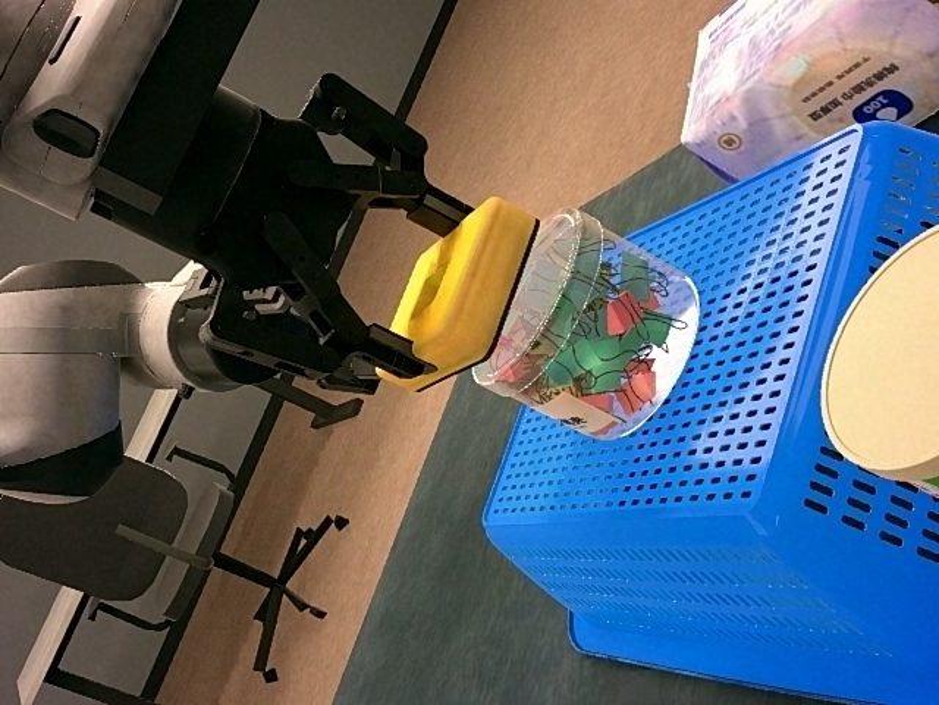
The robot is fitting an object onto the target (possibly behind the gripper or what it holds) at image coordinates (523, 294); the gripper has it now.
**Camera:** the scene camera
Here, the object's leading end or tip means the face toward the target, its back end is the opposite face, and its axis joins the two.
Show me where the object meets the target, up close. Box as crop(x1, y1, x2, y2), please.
crop(250, 130, 730, 610)
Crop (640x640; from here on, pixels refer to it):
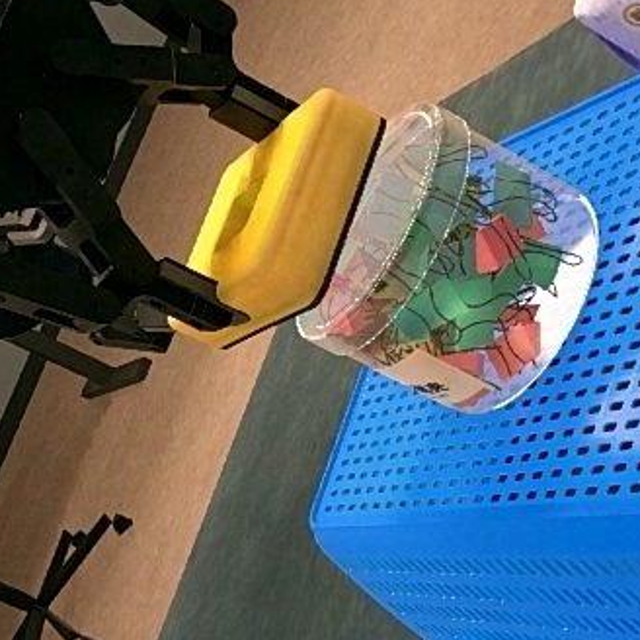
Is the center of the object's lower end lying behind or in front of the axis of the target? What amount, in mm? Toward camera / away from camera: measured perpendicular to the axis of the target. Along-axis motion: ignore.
Unclear from this view: probably between 11.0 mm in front and 1.0 mm in front. I'd look again from closer, or from another side.
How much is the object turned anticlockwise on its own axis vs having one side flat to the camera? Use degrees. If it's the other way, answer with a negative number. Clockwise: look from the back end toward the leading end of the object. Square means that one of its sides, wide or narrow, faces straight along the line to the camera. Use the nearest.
20
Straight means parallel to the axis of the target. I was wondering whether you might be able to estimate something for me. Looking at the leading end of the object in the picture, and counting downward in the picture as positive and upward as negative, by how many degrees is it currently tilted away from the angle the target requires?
-2°
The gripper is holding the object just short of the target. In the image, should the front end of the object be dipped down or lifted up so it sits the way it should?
down
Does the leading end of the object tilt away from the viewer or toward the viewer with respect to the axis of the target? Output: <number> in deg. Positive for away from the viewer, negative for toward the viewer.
-3
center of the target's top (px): (364, 219)
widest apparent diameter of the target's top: 269 px
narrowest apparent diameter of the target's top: 85 px
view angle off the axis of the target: 71°
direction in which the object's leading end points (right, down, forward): [0.88, 0.41, 0.25]
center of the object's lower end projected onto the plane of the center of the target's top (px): (344, 265)
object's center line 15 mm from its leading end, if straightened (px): (264, 224)
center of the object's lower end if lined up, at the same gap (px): (320, 195)
